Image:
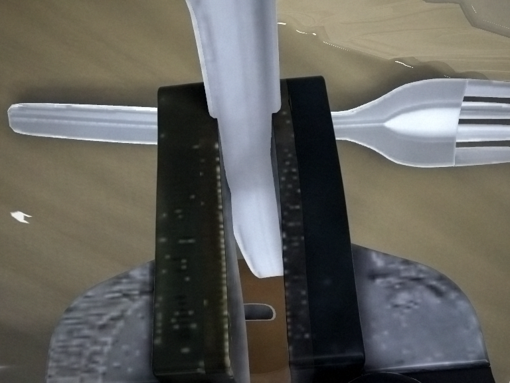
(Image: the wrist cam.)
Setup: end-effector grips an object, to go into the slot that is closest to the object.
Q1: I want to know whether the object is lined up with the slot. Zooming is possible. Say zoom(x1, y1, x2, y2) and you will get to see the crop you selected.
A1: zoom(160, 150, 390, 380)
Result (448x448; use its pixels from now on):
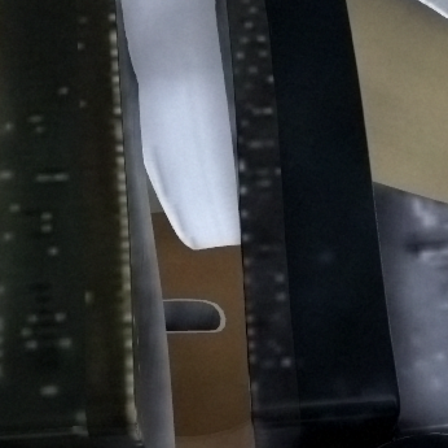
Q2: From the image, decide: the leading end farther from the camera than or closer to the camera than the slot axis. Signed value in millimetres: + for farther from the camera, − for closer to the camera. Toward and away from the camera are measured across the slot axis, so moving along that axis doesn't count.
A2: -0.8
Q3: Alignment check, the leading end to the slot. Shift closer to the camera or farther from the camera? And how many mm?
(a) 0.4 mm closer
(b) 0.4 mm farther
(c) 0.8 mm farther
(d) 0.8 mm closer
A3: c
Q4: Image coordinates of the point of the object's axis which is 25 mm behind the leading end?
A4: [201, 166]
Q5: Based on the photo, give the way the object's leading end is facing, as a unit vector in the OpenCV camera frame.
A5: [0.10, 0.43, 0.90]
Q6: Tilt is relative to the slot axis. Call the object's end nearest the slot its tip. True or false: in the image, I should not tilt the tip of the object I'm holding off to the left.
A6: False
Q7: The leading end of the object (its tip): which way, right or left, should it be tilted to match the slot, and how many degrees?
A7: Left, 8°
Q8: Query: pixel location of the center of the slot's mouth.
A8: [177, 315]
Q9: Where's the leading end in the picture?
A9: [220, 241]
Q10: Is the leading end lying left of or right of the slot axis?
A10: right
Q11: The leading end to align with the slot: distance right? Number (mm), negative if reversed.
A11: -3.3
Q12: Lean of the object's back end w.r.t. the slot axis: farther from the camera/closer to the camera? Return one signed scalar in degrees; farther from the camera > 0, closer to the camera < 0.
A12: -20
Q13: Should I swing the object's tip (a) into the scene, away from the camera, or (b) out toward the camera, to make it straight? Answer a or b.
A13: b
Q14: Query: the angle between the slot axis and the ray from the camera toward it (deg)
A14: 32
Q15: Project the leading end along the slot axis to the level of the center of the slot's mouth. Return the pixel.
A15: [200, 326]
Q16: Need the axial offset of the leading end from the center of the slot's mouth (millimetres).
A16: 19.6
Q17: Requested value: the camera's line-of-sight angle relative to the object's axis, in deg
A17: 18
